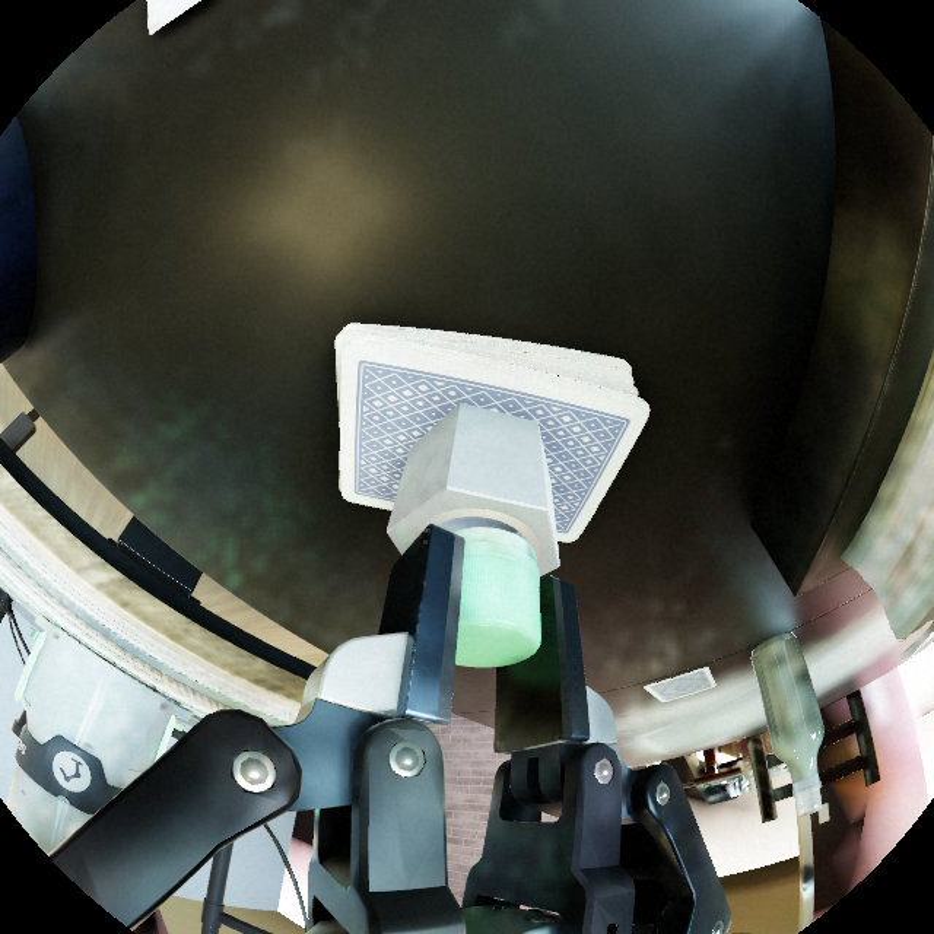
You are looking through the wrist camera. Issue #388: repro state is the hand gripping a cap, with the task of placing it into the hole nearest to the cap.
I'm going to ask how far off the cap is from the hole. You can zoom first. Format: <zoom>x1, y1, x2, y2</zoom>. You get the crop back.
<zoom>370, 420, 600, 650</zoom>
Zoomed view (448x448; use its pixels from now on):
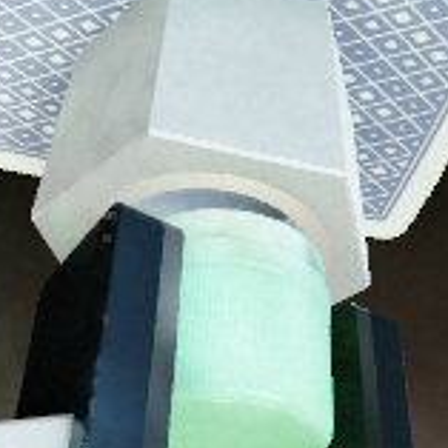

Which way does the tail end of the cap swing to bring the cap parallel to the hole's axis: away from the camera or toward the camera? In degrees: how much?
0.0 degrees

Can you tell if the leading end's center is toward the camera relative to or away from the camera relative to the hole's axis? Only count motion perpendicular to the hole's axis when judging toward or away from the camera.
Toward

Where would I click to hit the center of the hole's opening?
(205, 258)

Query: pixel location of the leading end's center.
(219, 274)

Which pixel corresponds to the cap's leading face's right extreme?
(323, 279)

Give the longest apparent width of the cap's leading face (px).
207

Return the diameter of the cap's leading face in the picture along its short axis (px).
122

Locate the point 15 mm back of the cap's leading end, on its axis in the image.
(214, 384)

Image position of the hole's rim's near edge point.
(209, 188)

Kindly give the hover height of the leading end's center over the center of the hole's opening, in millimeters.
4.7

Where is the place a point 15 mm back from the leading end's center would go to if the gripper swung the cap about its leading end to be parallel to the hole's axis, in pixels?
(213, 384)

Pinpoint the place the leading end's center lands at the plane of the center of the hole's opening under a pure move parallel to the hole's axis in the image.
(221, 244)

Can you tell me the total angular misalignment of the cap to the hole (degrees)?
0.6
